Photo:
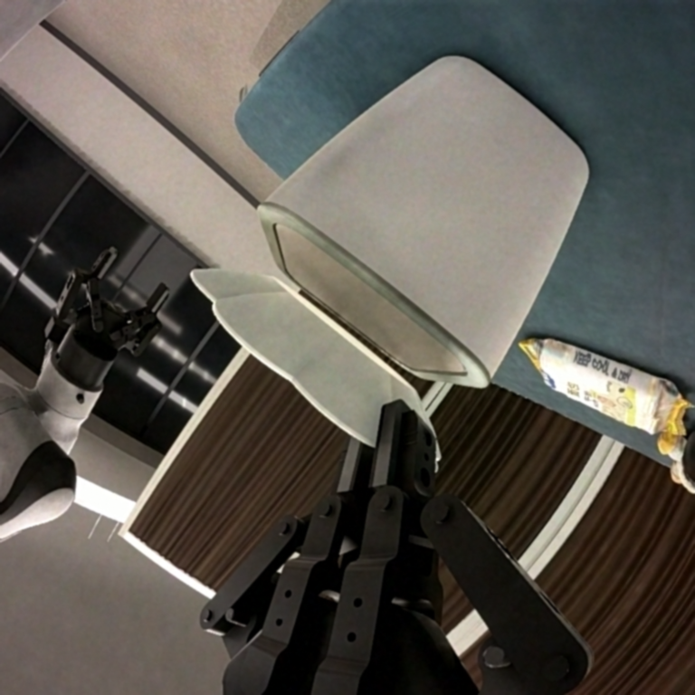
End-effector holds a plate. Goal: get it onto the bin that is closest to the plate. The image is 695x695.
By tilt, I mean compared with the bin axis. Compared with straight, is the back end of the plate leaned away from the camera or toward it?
Away from the camera

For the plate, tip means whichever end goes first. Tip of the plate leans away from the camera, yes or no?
No
